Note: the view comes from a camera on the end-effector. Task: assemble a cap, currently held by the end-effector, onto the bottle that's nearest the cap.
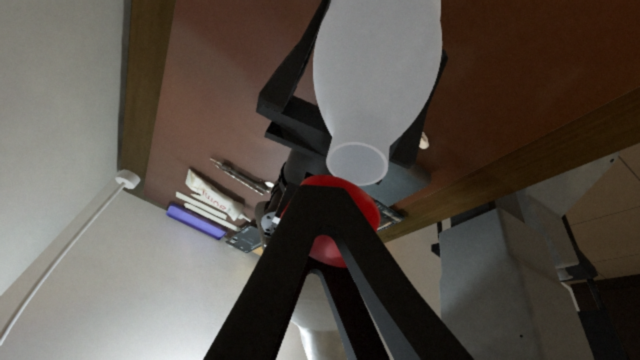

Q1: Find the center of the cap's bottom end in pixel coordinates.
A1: [338, 206]
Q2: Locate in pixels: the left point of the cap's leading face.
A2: [299, 190]
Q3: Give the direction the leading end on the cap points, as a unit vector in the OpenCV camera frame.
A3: [0.42, -0.67, 0.61]
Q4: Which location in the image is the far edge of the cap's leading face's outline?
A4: [333, 228]
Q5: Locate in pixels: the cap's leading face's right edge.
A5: [379, 223]
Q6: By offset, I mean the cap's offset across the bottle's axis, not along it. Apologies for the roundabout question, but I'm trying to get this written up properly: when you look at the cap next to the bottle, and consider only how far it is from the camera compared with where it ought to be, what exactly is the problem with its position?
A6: It's too far from the camera
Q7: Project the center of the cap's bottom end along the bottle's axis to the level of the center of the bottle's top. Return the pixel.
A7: [346, 166]
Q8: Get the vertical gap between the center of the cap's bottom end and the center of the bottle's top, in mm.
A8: 20.3
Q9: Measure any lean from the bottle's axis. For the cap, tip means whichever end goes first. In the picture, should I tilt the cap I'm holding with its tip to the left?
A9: Yes
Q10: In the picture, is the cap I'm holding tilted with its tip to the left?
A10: No
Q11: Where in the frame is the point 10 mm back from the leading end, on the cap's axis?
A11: [326, 228]
